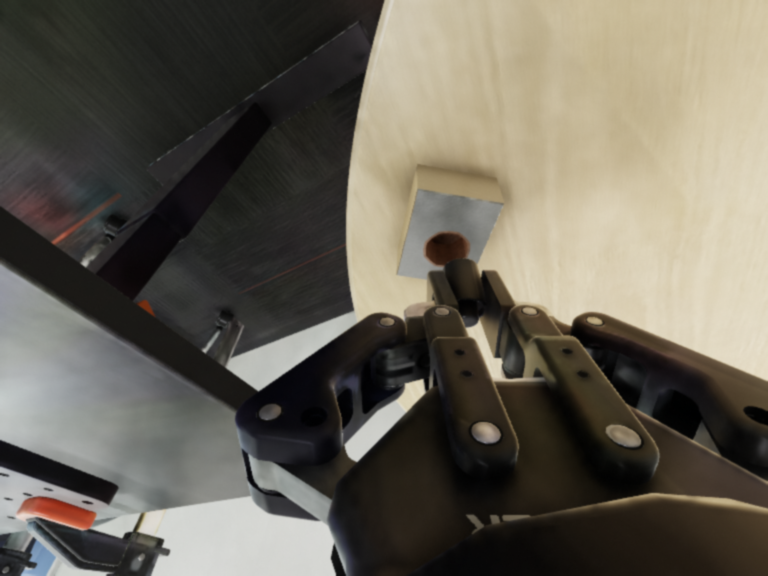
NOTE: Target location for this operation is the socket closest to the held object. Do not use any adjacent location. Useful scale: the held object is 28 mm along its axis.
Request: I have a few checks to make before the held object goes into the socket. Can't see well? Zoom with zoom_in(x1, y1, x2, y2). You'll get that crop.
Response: zoom_in(380, 180, 530, 330)
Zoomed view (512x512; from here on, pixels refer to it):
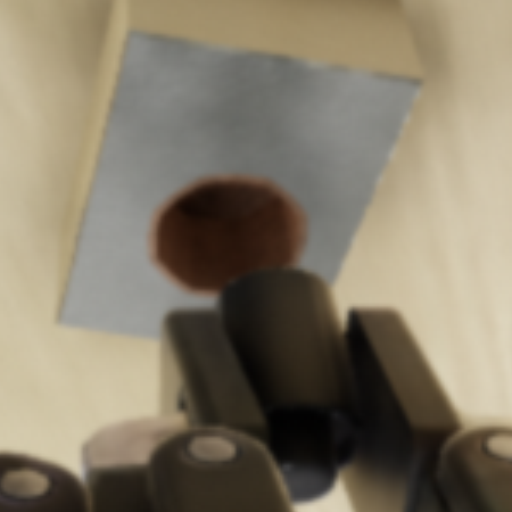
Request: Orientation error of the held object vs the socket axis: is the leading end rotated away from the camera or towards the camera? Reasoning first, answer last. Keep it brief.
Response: If it were straight, the held object would be seen about 42° from end-on
It's seen about 51° from end-on
Its tail end leans 51 - 42 = 9° away from the camera, so its leading end points towards the camera
Answer: towards
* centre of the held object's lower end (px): (273, 304)
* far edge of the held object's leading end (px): (276, 340)
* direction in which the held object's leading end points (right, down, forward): [0.02, -0.80, 0.60]
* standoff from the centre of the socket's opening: 15.2 mm
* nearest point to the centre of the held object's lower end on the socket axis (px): (233, 311)
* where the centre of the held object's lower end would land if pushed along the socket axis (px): (264, 232)
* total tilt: 9°
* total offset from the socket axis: 5.3 mm
